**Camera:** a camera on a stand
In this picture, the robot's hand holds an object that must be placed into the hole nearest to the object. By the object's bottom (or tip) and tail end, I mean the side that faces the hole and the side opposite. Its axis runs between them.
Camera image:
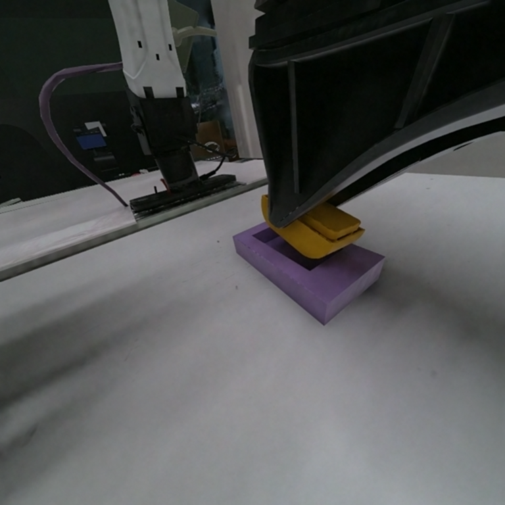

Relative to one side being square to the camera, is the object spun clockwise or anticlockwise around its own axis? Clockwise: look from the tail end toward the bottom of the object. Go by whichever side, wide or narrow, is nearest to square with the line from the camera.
Clockwise
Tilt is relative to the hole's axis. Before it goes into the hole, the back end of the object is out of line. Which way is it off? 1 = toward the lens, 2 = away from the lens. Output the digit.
1
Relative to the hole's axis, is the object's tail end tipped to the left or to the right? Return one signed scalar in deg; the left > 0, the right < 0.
-15
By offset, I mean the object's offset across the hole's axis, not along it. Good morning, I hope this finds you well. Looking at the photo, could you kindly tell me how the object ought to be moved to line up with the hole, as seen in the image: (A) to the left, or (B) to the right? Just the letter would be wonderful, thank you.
A
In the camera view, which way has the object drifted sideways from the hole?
To the right
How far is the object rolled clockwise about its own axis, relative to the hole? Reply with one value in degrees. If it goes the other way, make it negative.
1
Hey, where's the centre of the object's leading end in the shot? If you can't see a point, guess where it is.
[300, 234]
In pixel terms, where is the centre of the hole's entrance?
[291, 241]
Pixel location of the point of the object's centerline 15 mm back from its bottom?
[306, 216]
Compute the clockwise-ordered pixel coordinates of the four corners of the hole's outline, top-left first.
[251, 235], [280, 222], [343, 248], [309, 271]
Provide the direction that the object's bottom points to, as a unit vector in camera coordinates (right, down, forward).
[-0.10, 0.75, 0.66]
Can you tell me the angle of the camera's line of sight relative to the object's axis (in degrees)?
58 degrees
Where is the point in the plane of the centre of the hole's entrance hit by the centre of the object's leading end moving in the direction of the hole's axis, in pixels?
[300, 242]
